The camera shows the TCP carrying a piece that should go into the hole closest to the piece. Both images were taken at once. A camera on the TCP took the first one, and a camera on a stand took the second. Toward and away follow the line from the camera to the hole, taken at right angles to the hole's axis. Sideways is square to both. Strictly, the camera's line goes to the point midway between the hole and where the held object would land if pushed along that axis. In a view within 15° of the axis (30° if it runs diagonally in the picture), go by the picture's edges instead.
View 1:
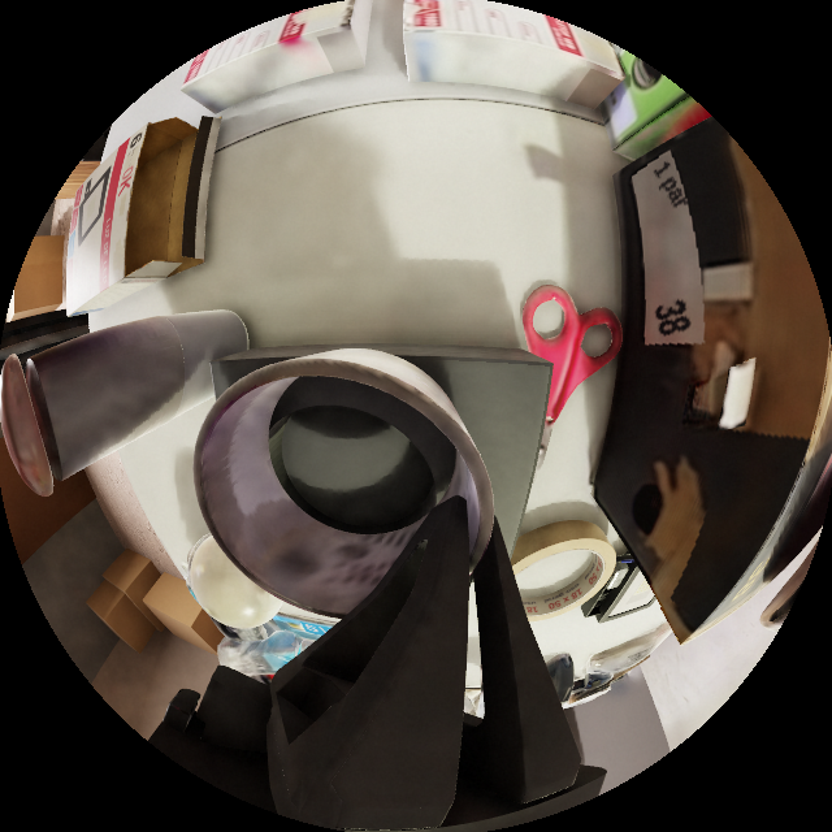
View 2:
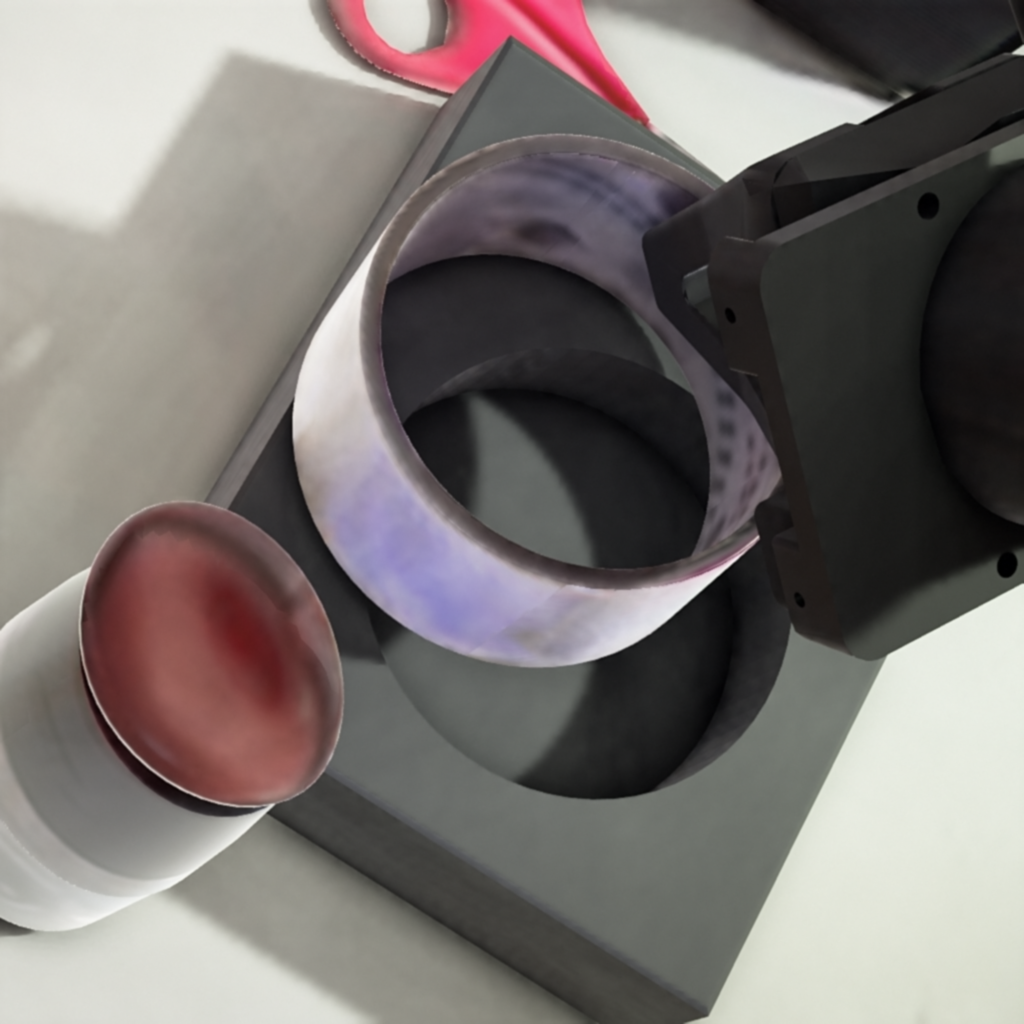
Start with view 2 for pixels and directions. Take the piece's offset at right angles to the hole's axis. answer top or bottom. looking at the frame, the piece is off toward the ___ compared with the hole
top
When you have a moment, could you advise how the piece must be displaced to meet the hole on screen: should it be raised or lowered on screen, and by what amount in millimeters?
Lowered, 19.5 mm
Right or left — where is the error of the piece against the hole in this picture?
Left
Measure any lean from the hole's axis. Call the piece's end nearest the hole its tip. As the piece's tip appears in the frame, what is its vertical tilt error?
Tip tilted down
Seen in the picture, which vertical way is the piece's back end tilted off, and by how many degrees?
Up, 5.0°
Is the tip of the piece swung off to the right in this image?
Yes.
